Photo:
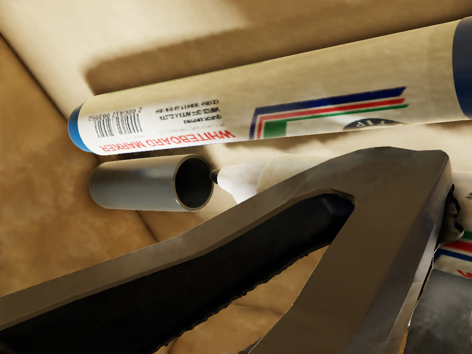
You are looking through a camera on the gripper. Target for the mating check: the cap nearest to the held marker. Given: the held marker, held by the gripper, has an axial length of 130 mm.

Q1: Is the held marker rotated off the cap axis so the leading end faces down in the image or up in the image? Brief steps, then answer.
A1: Leading end at (212, 174)
20 mm back along its center line: (261, 184)
If it were straight, that would be at (275, 172)
The difference has a component of 11.4 px down in the image
At about 4.41 px/mm, that's 11.4 / 4.41 = 2.6 mm
Its rear end leans asin(2.6 / 20) = 7° that way, so its leading end points up in the image
=> Up
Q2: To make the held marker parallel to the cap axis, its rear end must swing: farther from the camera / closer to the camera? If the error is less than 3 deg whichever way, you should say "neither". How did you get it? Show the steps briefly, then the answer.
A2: If it were straight, the held marker would be seen about 46° from end-on
It's seen about 34° from end-on
Its rear end leans 46 - 34 = 12° closer to the camera, so its leading end points farther from the camera
=> Farther
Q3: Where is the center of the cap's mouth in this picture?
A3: (194, 182)
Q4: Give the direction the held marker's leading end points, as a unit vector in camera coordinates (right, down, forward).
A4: [-0.59, -0.11, 0.80]
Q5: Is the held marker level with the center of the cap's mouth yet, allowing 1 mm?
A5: No
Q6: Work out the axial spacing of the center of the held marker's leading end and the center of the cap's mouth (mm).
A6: 6.6
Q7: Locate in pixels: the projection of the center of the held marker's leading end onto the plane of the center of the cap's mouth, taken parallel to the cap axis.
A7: (194, 175)
